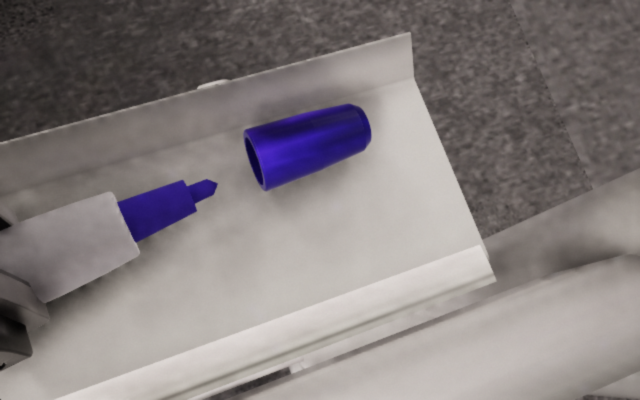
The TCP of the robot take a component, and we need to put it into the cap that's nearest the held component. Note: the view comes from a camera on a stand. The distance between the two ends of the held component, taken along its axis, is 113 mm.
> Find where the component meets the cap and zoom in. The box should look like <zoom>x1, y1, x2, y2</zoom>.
<zoom>40, 100, 300, 360</zoom>
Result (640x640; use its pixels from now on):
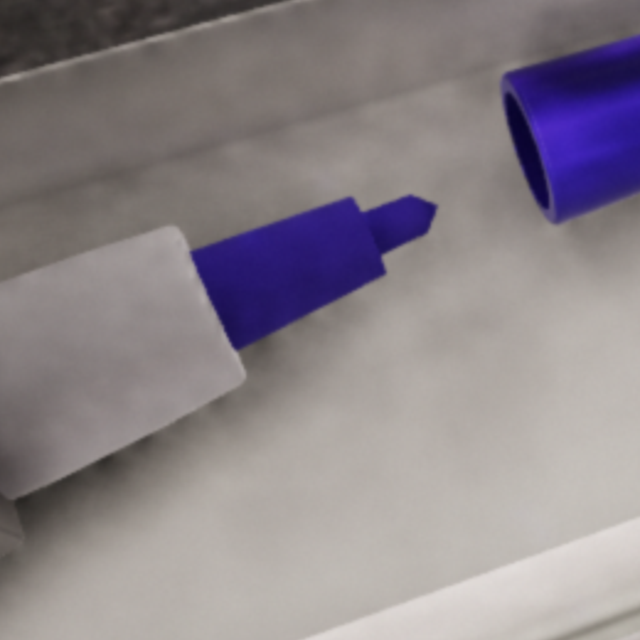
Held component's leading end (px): [438, 205]
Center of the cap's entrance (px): [527, 150]
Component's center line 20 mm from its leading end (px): [233, 293]
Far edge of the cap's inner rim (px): [518, 154]
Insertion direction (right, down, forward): [0.92, -0.33, 0.23]
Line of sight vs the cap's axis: 81°
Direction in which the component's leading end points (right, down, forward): [0.88, -0.40, 0.25]
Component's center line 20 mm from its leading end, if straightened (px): [227, 276]
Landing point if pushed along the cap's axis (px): [536, 172]

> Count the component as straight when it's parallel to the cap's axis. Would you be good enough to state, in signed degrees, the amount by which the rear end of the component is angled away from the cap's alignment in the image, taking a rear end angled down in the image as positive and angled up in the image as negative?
+5°

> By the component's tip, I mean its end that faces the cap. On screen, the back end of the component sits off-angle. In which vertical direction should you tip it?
Up

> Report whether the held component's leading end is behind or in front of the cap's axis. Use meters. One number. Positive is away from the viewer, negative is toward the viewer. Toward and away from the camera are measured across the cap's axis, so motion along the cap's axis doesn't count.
-0.0009

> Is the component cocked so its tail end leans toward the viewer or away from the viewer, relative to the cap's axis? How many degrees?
2° toward
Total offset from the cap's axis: 0.0024 m
